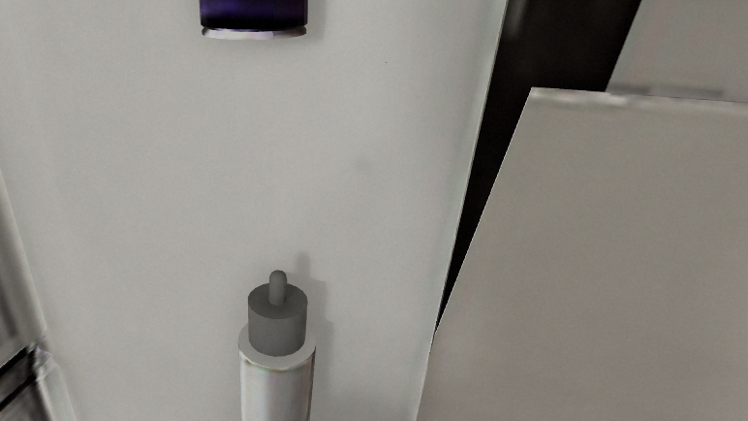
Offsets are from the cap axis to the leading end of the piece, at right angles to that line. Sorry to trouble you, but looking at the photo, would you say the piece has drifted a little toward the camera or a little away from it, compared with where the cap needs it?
toward

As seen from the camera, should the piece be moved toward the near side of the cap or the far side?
far

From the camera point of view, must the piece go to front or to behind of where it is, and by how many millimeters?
To behind, 4.1 mm

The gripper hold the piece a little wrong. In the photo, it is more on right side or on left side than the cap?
Right side
